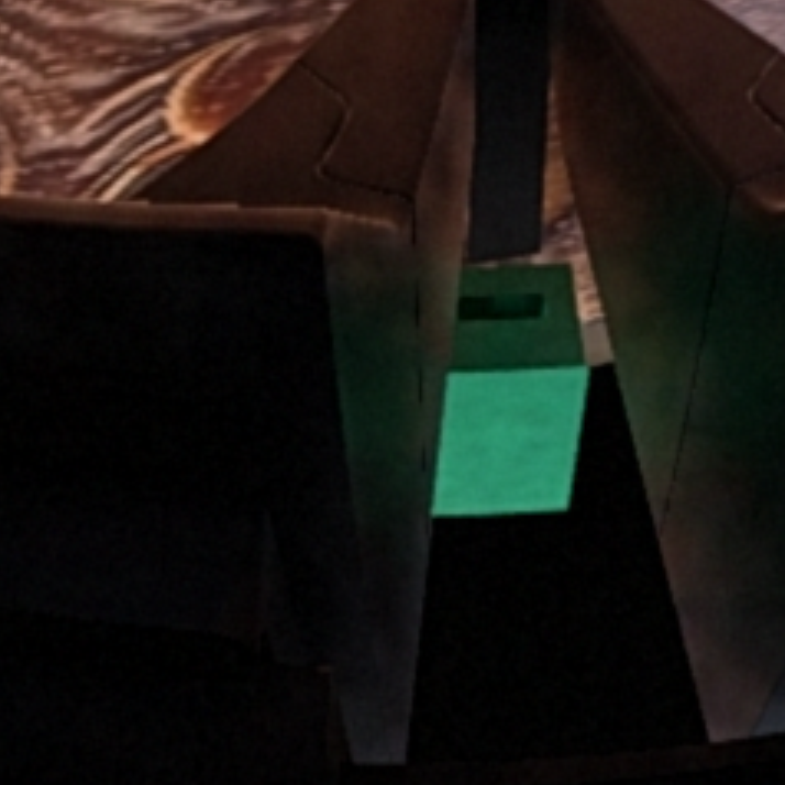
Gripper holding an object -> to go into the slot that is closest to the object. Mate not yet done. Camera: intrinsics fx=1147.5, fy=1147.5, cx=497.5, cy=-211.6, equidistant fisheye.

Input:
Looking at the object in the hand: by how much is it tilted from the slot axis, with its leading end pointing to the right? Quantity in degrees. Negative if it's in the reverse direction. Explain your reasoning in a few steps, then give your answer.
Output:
Leading end at [504, 256]
30 mm back along its center line: [510, 41]
If it were straight, that would be at [511, 69]
The difference has a component of 1.7 px to the left
At about 10.21 px/mm, that's 1.7 / 10.21 = 0.2 mm
Its tail end leans asin(0.2 / 30) = 0° that way
Answer: 0

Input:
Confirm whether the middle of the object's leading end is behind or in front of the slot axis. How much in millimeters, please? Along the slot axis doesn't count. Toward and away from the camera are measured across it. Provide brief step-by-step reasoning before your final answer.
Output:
Leading end at [504, 256], slot at [501, 307]
Gap along the axis ≈ 6.7 mm
Pushed straight in, it lands at [503, 289]
Its miss has a component of 17.5 px away from the viewer
Scale that way ≈ 6.76 px/mm
Offset = 17.5 / 6.76 = 2.6 mm
Answer: 2.6 mm behind

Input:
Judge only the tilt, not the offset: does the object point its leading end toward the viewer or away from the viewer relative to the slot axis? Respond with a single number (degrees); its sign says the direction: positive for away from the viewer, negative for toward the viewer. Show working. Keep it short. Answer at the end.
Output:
If it were straight, the object would be seen about 37° from end-on
It's seen about 46° from end-on
Its tail end leans 46 - 37 = 9° away from the viewer, so its leading end points toward the viewer
Answer: -9

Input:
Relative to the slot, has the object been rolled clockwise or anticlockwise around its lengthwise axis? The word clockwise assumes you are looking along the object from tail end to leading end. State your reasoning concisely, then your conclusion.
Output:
Across its leading end, its midline runs from [468, 261] to [540, 251]
Matched to the slot, that would run from [467, 257] to [541, 255]
So it's rolled about 9° anticlockwise
Answer: anticlockwise
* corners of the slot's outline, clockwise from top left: [455, 296], [544, 292], [547, 317], [456, 321]
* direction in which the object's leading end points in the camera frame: [-0.02, 0.93, 0.36]
